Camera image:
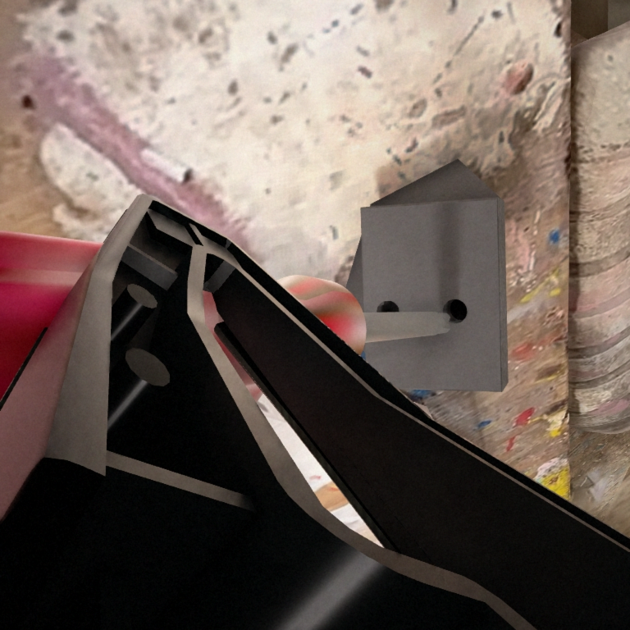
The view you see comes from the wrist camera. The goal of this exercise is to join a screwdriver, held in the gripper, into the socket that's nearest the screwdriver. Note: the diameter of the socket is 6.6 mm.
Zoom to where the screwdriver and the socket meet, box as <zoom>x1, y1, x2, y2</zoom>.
<zoom>390, 270, 490, 370</zoom>
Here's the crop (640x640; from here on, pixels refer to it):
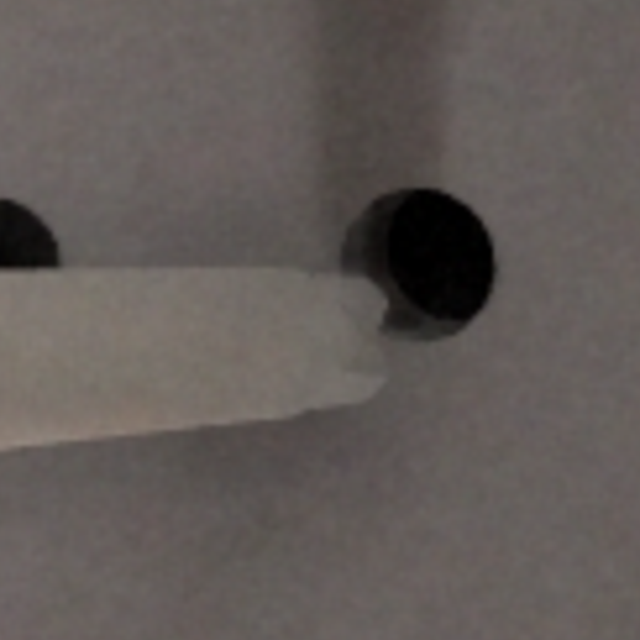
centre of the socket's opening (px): (417, 265)
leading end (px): (356, 337)
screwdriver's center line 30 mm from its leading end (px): (109, 351)
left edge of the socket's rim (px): (338, 263)
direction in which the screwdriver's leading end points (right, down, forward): [0.46, -0.01, 0.89]
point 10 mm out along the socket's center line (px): (372, 283)
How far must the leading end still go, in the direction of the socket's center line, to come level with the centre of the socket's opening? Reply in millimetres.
Can't tell exactly from nearly end-on: about 0 to 10 mm. A look from the side would settle it.
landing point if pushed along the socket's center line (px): (368, 331)
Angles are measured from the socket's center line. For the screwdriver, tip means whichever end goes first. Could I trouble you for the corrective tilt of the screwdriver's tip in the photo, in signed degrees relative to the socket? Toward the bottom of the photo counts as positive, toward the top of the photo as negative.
-4°
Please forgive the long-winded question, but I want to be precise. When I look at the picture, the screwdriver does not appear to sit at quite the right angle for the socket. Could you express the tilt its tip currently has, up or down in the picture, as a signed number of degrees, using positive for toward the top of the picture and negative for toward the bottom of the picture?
-4°
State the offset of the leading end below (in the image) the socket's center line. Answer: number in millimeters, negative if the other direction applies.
2.9
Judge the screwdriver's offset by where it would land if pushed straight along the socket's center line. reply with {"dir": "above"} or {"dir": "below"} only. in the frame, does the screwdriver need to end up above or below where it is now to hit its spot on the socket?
{"dir": "above"}
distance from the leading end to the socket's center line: 3.5 mm
